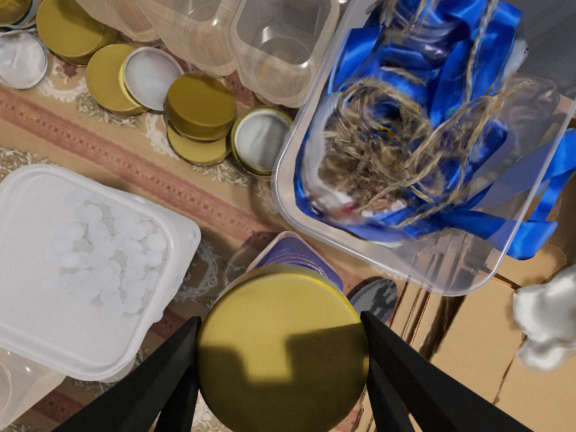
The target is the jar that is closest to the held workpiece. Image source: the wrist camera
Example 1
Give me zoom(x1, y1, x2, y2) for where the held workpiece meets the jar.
zoom(170, 162, 440, 432)
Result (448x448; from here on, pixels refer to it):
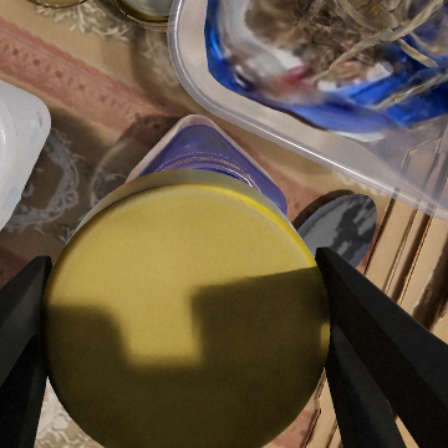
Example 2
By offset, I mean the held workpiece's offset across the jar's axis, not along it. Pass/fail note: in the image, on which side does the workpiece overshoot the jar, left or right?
Left
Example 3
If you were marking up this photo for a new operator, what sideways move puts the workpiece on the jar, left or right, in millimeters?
Right, 6 mm
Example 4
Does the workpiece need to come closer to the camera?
No.
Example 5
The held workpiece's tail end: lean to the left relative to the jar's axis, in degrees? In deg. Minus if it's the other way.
0
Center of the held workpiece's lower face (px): (185, 293)
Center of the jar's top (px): (203, 229)
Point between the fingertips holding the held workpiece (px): (184, 272)
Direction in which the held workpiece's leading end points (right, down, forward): [-0.02, -0.04, 1.00]
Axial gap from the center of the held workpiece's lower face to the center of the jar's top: 78 mm
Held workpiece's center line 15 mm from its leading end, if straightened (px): (186, 328)
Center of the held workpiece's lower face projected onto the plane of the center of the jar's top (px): (184, 203)
